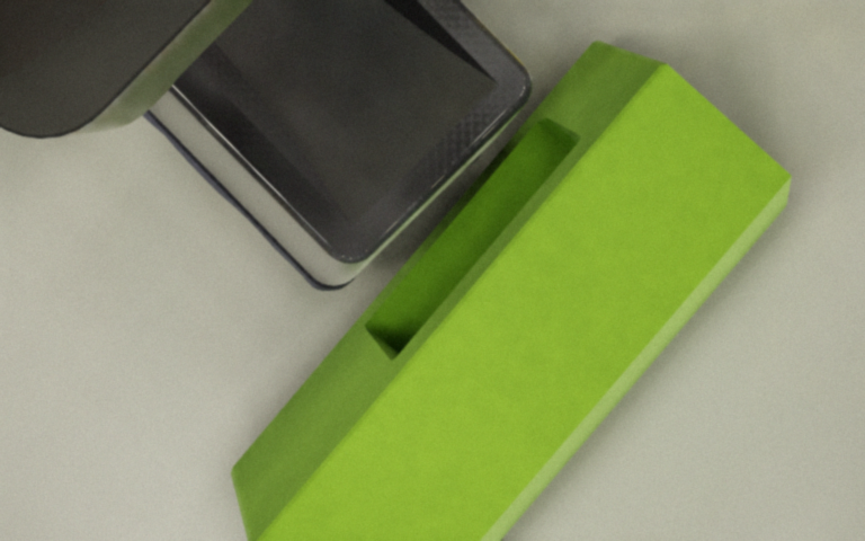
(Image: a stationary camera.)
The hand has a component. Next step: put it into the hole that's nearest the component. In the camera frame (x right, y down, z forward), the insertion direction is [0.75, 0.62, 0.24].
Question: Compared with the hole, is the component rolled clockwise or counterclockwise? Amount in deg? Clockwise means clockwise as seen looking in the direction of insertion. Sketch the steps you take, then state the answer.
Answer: Across its leading end, its midline runs from (345, 285) to (522, 113)
Matched to the hole, that would run from (344, 287) to (525, 108)
So it's rolled about 14° counterclockwise
Answer: 14° counterclockwise
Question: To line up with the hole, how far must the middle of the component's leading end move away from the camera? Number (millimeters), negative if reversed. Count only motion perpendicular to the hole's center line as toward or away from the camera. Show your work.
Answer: Leading end at (434, 198), hole at (468, 235)
Gap along the axis ≈ 6.9 mm
Pushed straight in, it lands at (463, 222)
Its miss has a component of 12.4 px away from the camera
Scale that way ≈ 1.39 px/mm
Offset = 12.4 / 1.39 = 8.9 mm
Answer: -8.9
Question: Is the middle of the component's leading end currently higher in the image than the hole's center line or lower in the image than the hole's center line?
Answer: Higher
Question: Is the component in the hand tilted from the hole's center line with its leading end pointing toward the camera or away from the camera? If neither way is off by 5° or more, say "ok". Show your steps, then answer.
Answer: If it were straight, the component would be seen about 77° from end-on
It's seen about 91° from end-on
Its back end leans 91 - 77 = 14° away from the camera, so its leading end points toward the camera
Answer: Toward
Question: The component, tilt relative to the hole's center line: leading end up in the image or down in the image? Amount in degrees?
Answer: 5° down
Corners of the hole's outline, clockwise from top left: (542, 115), (583, 136), (389, 365), (364, 325)
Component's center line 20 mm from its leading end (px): (355, 117)
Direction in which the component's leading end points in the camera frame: [0.70, 0.71, 0.00]
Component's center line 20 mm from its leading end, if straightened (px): (349, 126)
